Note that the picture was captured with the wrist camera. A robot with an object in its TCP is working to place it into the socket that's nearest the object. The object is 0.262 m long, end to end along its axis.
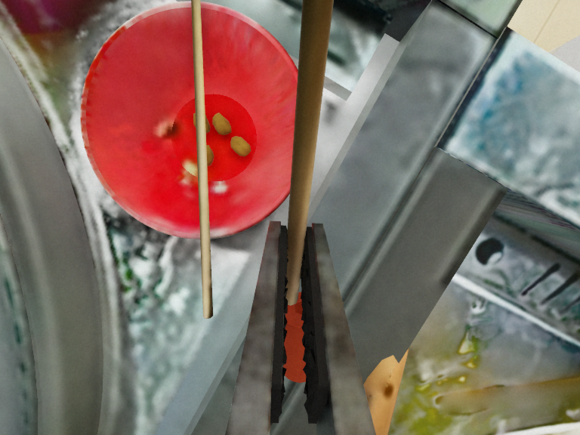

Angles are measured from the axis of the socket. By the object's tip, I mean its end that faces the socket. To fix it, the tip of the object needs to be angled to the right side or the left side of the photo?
It needs to be angled to the right side.
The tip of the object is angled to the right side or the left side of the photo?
It is angled to the left side.
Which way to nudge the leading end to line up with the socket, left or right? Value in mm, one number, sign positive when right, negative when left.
5.2
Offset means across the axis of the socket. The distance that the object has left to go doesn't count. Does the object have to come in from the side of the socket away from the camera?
No
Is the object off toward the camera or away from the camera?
toward the camera
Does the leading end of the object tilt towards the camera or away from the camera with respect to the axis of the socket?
away
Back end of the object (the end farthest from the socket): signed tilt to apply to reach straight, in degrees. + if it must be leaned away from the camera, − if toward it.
11°
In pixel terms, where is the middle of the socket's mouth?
[301, 307]
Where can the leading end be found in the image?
[290, 300]
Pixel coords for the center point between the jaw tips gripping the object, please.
[294, 247]
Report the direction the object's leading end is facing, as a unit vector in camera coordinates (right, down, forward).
[-0.05, 0.79, 0.61]
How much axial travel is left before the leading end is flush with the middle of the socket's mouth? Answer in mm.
11.5 mm
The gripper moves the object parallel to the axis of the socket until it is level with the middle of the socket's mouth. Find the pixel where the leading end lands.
[290, 318]
